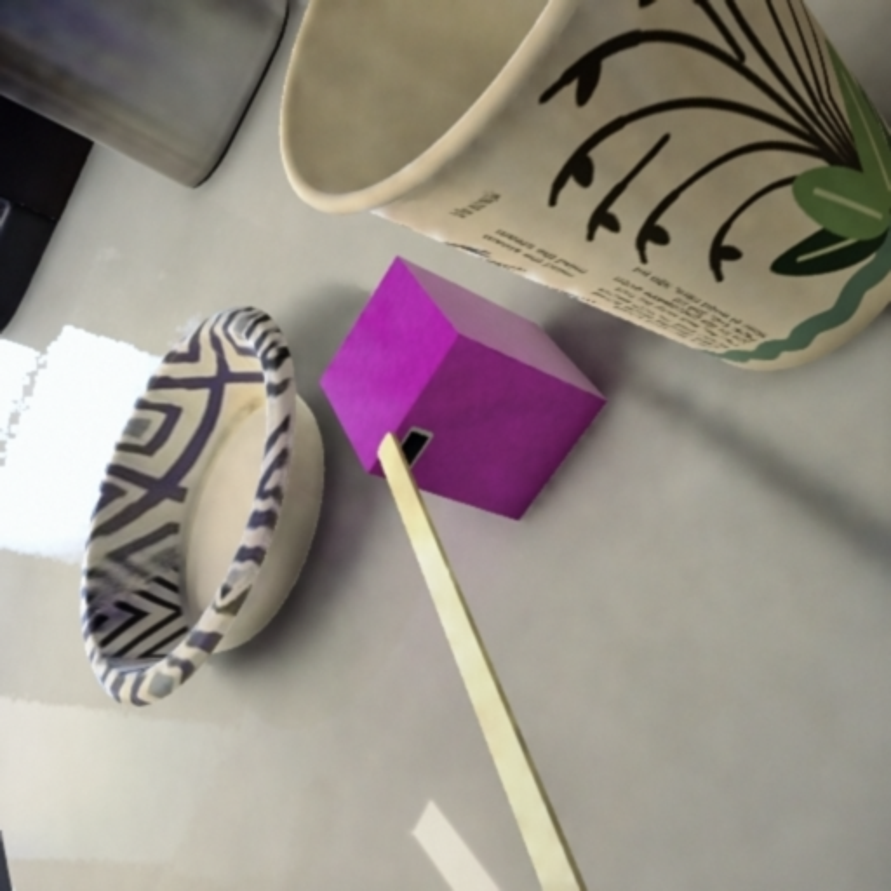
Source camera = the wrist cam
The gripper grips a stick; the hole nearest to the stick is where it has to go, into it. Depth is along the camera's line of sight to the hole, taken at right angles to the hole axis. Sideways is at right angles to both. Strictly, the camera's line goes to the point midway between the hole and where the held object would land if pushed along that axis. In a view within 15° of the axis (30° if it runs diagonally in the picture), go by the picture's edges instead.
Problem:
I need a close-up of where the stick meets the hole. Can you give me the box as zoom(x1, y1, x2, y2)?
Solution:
zoom(280, 380, 460, 560)
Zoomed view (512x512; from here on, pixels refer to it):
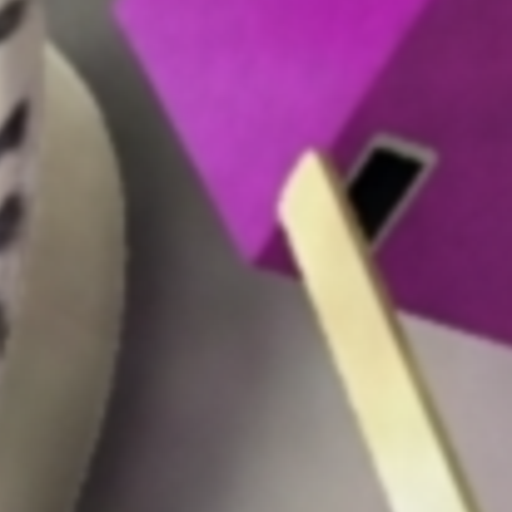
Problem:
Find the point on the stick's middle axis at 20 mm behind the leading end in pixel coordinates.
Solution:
x=352, y=304
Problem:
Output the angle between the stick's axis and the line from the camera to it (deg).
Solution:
33
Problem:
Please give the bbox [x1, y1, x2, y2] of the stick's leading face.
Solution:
[275, 140, 325, 208]
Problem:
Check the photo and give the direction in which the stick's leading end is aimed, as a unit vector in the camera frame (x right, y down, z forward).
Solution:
[-0.25, -0.51, 0.82]
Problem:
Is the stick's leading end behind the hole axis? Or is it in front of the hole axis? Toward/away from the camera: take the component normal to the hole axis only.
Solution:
in front
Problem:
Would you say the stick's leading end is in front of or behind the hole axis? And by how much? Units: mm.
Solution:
9.2 mm in front
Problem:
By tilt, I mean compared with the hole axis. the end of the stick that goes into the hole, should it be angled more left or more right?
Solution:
left
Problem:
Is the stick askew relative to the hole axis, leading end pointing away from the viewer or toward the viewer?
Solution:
away
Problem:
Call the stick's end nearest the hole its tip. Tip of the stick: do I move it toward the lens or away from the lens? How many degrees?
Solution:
Toward the lens, 7°
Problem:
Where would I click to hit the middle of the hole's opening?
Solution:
x=368, y=203
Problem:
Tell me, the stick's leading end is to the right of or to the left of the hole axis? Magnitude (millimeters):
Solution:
3.7 mm left
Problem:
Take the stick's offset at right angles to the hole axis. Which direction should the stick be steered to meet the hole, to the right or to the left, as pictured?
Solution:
It should be steered to the right.
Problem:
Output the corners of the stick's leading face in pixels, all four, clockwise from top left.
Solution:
x=310, y=140, x=325, y=145, x=290, y=208, x=275, y=203
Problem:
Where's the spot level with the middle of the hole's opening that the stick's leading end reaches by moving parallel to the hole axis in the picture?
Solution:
x=288, y=154
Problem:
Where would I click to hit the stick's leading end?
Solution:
x=300, y=174
